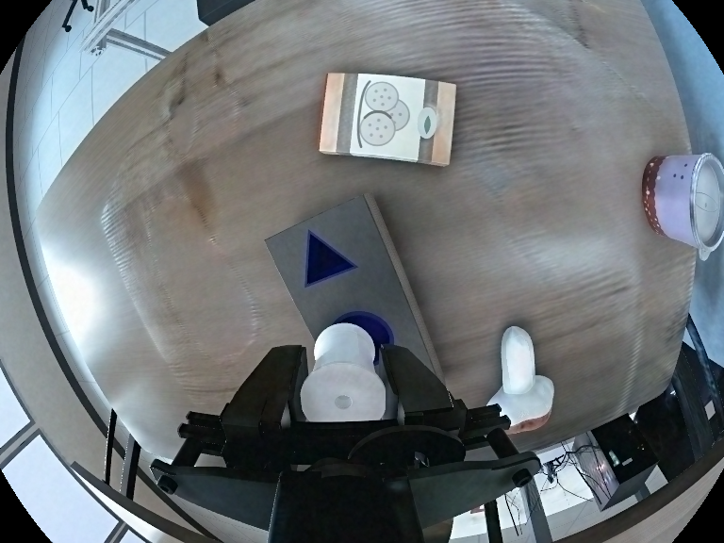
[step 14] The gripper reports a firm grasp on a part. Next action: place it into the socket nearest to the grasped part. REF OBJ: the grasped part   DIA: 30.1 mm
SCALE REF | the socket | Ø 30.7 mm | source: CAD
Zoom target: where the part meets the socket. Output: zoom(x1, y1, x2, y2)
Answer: zoom(260, 240, 450, 430)
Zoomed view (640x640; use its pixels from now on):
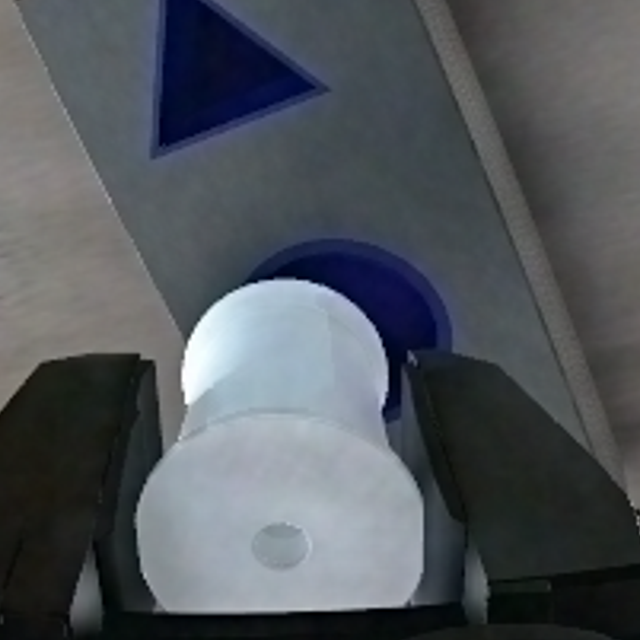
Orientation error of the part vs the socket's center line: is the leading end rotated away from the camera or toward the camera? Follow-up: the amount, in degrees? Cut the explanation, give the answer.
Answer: Away, 14°
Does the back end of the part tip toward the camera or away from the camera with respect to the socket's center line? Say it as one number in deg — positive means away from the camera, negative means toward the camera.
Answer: -14
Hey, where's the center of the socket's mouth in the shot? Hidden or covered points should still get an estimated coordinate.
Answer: [340, 339]
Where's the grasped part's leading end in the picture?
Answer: [285, 375]
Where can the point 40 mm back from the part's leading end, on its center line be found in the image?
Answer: [282, 505]
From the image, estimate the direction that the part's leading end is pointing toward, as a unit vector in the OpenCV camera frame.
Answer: [-0.05, -0.09, 0.99]
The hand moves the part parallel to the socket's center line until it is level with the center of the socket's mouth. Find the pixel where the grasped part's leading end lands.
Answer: [299, 335]
